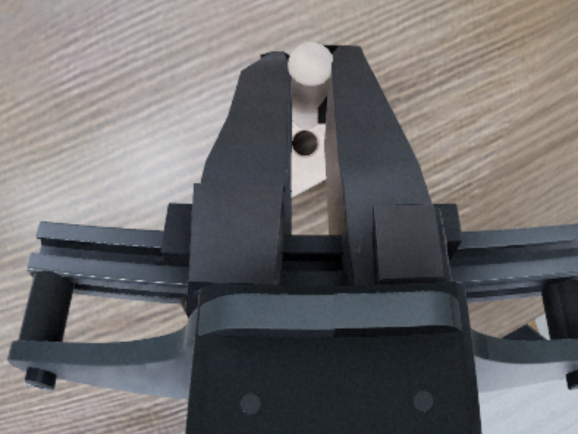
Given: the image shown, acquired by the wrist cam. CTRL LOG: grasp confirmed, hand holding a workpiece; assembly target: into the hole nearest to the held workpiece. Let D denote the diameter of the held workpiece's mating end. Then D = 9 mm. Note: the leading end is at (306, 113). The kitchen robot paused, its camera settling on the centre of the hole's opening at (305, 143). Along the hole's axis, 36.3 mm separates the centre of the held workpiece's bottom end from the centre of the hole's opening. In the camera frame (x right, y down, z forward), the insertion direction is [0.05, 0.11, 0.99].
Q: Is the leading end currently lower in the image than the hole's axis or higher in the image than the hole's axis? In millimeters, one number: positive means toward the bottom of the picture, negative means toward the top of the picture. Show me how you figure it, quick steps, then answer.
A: Leading end at (306, 113), hole at (305, 143)
Gap along the axis ≈ 36.3 mm
Pushed straight in, it lands at (305, 118)
Its miss has a component of 24.7 px toward the top of the picture
Scale that way ≈ 2.86 px/mm
Offset = 24.7 / 2.86 = 8.6 mm
Answer: -8.6

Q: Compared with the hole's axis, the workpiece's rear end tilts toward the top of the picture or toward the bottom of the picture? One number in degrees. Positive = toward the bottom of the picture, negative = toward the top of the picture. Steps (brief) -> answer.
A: Leading end at (306, 113)
30 mm back along its center line: (308, 86)
If it were straight, that would be at (308, 107)
The difference has a component of 21.1 px toward the top of the picture
At about 4.41 px/mm, that's 21.1 / 4.41 = 4.8 mm
Its rear end leans asin(4.8 / 30) = 9° that way, so its leading end points toward the bottom of the picture
Answer: -9

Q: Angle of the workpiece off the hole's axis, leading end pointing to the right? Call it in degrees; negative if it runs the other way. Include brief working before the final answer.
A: Leading end at (306, 113)
30 mm back along its center line: (308, 86)
If it were straight, that would be at (308, 107)
The difference has a component of 0.1 px to the right
At about 4.42 px/mm, that's 0.1 / 4.42 = 0.0 mm
Its rear end leans asin(0.0 / 30) = 0° that way
Answer: 0

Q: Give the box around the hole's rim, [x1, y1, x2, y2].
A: [290, 129, 319, 157]

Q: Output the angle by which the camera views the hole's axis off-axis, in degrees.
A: 1
